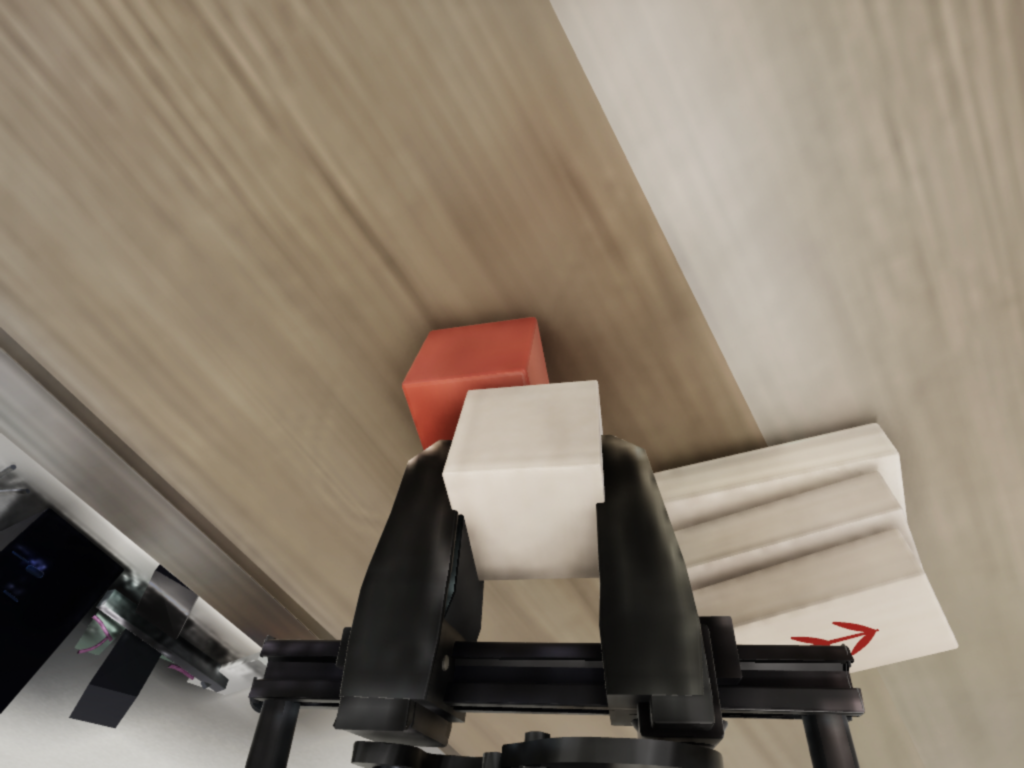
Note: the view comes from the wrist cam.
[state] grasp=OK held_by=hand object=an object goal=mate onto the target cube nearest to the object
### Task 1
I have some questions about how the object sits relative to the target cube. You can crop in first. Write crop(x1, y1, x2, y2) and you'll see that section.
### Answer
crop(360, 230, 770, 640)
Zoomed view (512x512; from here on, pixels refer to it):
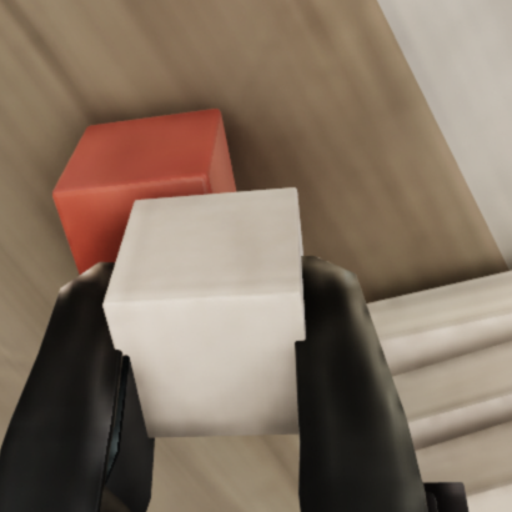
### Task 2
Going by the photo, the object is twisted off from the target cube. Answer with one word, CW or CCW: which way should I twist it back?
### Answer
CCW
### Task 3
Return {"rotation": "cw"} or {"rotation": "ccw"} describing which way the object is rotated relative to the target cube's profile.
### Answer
{"rotation": "cw"}
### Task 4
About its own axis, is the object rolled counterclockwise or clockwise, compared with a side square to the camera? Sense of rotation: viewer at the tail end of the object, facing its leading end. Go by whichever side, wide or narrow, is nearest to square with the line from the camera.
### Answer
Counterclockwise
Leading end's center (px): (224, 258)
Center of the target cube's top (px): (144, 249)
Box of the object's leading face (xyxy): [134, 186, 309, 321]
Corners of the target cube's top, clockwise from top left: (48, 192), (207, 173), (235, 303), (90, 315)
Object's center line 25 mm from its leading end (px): (214, 356)
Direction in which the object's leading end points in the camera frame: [0.10, -0.52, 0.85]
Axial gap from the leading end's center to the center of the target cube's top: 0.6 mm
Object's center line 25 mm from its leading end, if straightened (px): (212, 355)
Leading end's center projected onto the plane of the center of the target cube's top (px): (224, 256)
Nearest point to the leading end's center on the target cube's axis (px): (144, 251)
